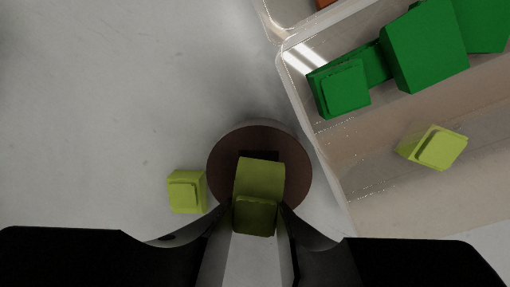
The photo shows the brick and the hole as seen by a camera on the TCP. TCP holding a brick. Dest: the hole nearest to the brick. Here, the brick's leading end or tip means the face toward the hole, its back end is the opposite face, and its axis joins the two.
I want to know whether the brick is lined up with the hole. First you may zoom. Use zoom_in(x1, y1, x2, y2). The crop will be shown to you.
zoom_in(160, 110, 300, 250)
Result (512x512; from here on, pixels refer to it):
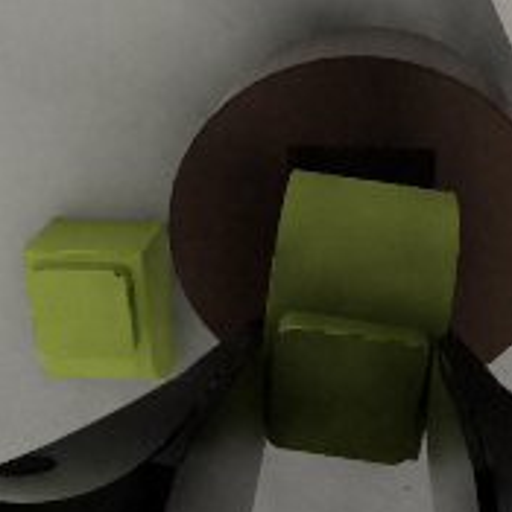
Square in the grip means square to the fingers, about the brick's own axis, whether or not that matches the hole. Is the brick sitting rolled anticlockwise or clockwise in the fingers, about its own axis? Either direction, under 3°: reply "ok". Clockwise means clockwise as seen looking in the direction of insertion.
Clockwise
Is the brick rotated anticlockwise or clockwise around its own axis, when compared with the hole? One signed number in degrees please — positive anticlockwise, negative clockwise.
-7
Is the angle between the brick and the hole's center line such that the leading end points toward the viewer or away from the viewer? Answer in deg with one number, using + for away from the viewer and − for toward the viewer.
+1
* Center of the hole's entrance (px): (360, 245)
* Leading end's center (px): (356, 287)
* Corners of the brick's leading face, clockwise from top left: (292, 168), (456, 192), (414, 395), (267, 373)
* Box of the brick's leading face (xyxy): [267, 168, 456, 395]
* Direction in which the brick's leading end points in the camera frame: [0.05, -0.31, 0.95]
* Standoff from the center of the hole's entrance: 1.86 cm
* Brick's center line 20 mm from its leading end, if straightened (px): (350, 349)
